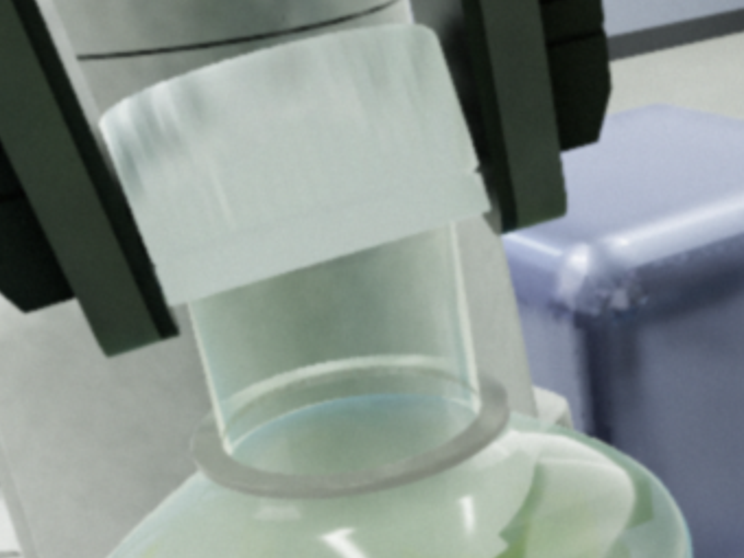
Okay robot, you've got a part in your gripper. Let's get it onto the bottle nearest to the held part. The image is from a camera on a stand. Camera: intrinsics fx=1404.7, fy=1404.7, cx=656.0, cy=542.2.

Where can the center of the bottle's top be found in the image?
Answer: [352, 414]
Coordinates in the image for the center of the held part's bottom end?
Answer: [331, 258]
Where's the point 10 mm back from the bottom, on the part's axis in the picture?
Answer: [295, 153]
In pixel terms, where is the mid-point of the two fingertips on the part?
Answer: [306, 184]
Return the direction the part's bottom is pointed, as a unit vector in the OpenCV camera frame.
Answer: [0.28, 0.93, 0.25]
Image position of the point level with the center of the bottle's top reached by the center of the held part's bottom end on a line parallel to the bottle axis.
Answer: [361, 414]
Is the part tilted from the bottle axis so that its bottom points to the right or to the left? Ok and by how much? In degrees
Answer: 8 degrees right
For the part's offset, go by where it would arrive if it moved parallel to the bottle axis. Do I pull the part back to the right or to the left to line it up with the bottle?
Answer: left
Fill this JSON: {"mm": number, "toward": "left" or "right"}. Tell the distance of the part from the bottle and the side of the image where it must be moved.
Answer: {"mm": 0.9, "toward": "left"}
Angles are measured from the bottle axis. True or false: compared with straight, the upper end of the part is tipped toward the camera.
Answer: False
